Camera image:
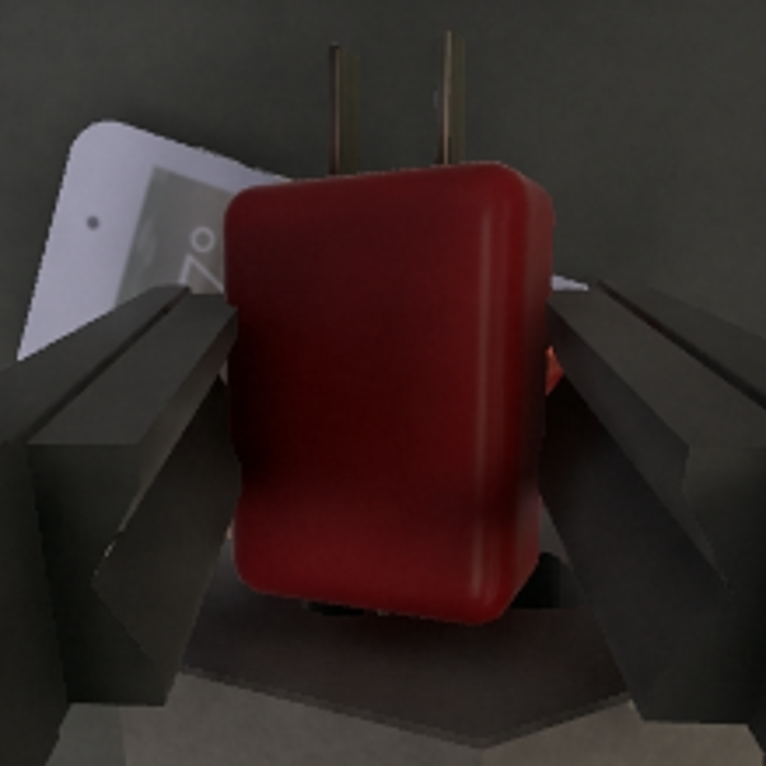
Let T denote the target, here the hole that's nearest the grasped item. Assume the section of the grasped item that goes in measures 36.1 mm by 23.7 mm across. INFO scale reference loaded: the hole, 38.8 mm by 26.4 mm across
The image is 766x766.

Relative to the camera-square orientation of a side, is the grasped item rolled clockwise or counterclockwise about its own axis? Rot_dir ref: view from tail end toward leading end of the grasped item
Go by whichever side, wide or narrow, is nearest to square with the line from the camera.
clockwise

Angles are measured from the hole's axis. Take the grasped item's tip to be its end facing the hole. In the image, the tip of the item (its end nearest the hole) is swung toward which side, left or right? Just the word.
left

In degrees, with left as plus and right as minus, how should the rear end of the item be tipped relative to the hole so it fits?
+2°

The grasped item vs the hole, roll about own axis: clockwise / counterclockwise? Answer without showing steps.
clockwise

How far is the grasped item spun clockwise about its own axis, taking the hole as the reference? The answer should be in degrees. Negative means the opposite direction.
24

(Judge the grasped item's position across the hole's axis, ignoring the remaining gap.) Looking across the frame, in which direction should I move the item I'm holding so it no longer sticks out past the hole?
To the right.

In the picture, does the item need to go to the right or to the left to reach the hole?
It needs to go to the right.

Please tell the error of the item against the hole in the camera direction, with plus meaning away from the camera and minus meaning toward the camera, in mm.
-13.7 mm
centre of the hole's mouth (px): (436, 579)
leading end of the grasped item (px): (385, 588)
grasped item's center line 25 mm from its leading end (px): (384, 392)
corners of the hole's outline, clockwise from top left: (307, 557), (554, 548), (600, 607), (295, 615)
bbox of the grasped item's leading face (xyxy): [230, 552, 536, 637]
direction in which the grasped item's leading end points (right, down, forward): [0.03, 0.98, 0.22]
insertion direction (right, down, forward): [0.06, 0.97, 0.22]
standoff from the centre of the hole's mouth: 3.5 mm
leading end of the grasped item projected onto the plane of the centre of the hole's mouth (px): (386, 613)
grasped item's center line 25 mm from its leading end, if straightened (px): (378, 392)
